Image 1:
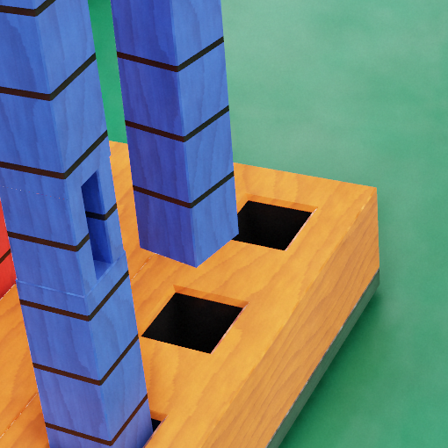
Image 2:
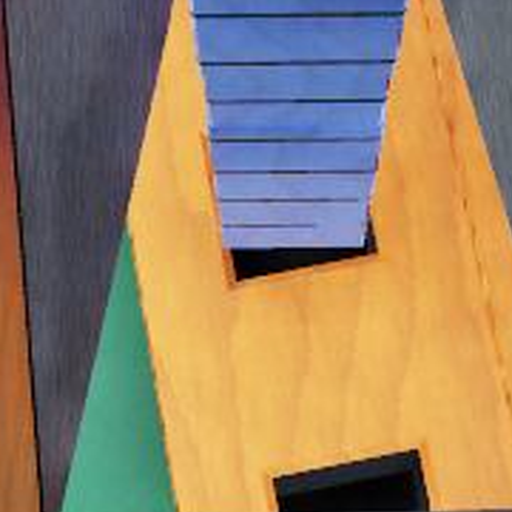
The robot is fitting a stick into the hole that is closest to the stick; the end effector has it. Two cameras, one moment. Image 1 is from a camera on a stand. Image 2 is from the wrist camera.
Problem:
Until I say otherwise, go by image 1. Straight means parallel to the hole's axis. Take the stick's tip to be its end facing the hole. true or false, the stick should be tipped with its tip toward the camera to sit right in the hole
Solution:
false

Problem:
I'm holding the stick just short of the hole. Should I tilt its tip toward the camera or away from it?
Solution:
Away from the camera.

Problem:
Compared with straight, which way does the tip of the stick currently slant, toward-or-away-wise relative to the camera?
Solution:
Toward the camera

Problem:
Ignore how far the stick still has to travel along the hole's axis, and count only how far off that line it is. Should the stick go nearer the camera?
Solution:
Yes

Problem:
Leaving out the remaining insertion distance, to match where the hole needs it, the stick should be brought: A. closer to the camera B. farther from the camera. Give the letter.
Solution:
A

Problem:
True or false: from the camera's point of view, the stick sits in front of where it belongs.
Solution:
False

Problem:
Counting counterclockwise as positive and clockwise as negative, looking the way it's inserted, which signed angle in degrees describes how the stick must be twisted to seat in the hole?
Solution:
10°

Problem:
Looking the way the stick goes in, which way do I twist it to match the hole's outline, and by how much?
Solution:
Counterclockwise, 10°

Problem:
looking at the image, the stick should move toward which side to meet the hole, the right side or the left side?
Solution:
the left side
